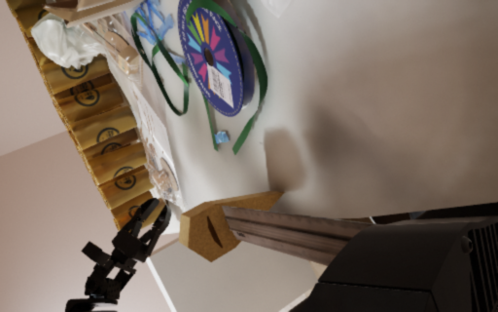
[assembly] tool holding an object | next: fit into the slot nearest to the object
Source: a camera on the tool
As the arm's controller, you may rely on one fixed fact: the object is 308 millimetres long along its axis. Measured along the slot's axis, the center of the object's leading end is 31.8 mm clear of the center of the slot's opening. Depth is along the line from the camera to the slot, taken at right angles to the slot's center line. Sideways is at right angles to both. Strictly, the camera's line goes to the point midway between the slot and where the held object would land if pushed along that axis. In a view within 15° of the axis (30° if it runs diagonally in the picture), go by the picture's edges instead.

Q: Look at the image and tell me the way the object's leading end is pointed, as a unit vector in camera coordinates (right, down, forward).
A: [-0.44, 0.07, 0.89]

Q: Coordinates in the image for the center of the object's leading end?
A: (228, 223)

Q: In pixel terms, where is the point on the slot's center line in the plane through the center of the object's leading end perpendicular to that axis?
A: (225, 237)

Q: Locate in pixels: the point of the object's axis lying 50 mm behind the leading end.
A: (255, 228)

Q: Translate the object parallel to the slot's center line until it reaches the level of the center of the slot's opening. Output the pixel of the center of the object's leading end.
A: (216, 219)

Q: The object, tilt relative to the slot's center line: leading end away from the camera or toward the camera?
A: Toward

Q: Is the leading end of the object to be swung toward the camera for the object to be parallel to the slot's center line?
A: No

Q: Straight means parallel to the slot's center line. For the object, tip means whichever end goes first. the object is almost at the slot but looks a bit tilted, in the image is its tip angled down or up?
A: its tip is angled down.

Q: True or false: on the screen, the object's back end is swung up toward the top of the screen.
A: True

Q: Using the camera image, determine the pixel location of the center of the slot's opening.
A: (213, 233)

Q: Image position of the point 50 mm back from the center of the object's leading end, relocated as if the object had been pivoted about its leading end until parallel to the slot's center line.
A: (252, 230)

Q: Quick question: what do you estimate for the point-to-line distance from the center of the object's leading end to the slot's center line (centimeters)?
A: 1.25 cm

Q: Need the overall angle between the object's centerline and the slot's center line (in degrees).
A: 3.2 degrees
